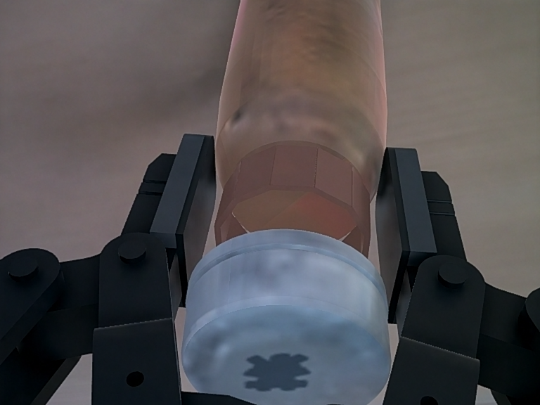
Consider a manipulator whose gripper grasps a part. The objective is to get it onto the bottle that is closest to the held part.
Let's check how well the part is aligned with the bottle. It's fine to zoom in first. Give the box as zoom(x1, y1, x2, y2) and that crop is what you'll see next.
zoom(110, 100, 410, 400)
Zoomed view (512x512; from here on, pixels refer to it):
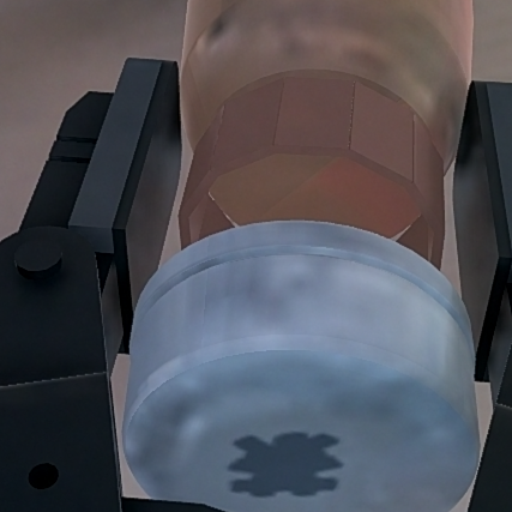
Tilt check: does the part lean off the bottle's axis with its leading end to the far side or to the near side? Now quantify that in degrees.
0°
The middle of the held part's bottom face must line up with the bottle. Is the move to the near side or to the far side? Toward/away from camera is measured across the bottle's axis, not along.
near side
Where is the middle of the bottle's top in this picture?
(309, 249)
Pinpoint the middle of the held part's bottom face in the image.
(301, 341)
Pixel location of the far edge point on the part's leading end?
(288, 440)
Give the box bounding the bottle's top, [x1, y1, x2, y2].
[177, 145, 444, 338]
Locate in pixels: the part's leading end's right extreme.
(469, 356)
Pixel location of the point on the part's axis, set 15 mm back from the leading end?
(296, 446)
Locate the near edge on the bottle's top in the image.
(322, 144)
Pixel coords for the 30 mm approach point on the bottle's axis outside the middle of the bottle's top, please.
(284, 443)
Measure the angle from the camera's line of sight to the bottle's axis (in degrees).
45°
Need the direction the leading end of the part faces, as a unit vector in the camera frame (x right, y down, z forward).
[0.06, -0.65, 0.76]
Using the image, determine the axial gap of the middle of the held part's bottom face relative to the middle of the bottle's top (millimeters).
14 mm
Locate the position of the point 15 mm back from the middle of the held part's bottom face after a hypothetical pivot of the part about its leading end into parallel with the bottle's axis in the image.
(288, 445)
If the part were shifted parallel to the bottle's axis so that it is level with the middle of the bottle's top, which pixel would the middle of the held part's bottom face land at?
(311, 261)
